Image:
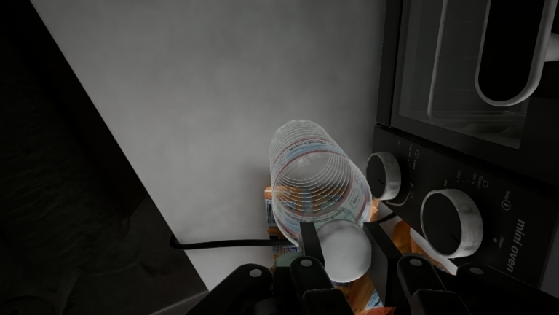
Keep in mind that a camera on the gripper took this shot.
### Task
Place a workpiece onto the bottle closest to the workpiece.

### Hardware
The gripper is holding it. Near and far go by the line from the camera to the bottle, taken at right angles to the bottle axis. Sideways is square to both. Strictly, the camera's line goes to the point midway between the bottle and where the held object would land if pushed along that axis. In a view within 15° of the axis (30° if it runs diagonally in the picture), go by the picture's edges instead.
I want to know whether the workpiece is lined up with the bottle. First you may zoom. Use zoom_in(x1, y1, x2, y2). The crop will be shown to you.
zoom_in(280, 180, 390, 290)
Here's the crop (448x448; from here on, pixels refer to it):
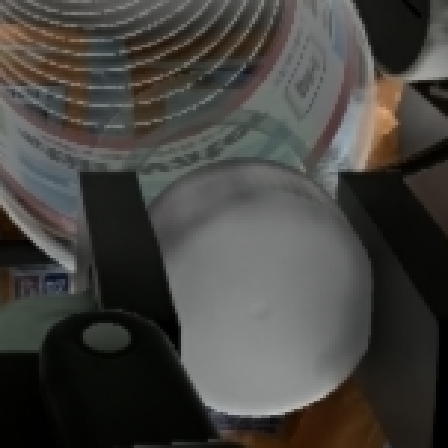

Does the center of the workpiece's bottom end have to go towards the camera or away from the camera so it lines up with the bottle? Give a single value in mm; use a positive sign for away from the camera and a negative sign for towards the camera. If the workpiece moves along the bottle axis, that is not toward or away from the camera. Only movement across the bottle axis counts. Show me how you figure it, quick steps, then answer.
Leading end at x=241, y=266, bottle at x=219, y=211
Gap along the axis ≈ 13.1 mm
Pushed straight on, it lands at x=218, y=211
Its miss has a component of 0.4 px towards the camera
Scale that way ≈ 6.91 px/mm
Offset = 0.4 / 6.91 = 0.1 mm
Final answer: +0.1

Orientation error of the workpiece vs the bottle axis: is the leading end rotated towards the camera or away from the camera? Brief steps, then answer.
If it were straight, the workpiece would be seen about 34° from end-on
It's seen about 28° from end-on
Its tail end leans 34 - 28 = 6° towards the camera, so its leading end points away from the camera
Final answer: away
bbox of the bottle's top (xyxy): [110, 111, 328, 307]
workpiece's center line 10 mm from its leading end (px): x=259, y=306
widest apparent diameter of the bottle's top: 219 px
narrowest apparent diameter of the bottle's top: 189 px
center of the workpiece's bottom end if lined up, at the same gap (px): x=242, y=266
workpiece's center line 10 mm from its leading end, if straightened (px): x=261, y=315
